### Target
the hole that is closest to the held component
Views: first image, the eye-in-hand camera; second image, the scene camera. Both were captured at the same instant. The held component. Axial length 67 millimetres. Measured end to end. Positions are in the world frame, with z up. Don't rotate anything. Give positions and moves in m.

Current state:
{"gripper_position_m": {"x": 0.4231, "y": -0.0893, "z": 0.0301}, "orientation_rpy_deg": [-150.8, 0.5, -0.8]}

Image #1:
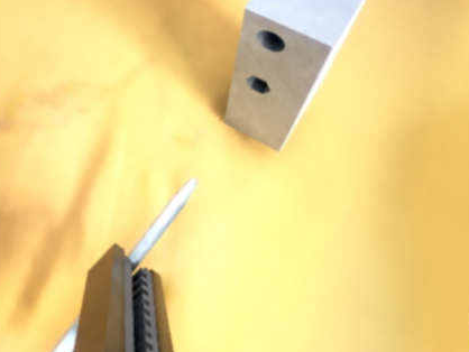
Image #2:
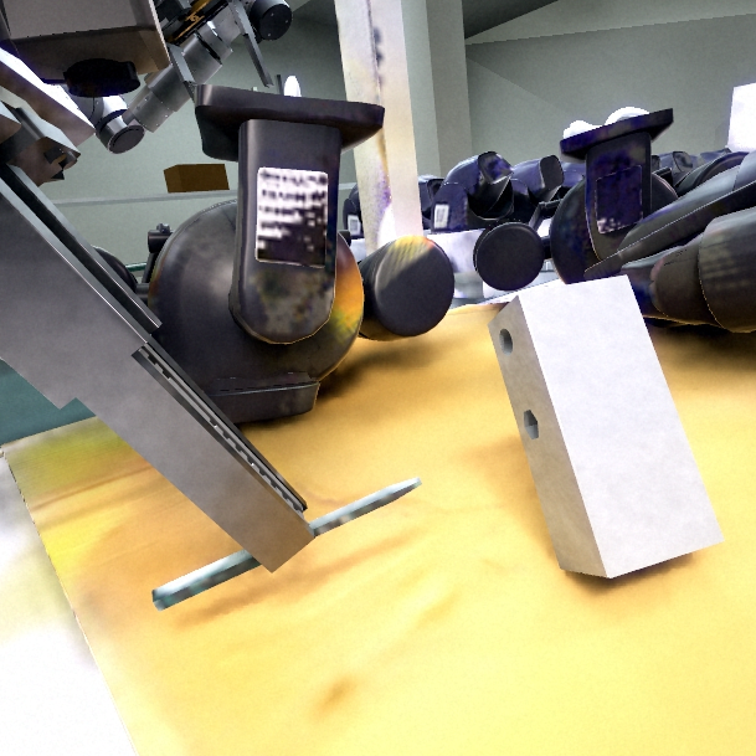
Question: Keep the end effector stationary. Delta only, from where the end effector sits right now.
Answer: {"x": 0.0000, "y": 0.0000, "z": 0.0000}
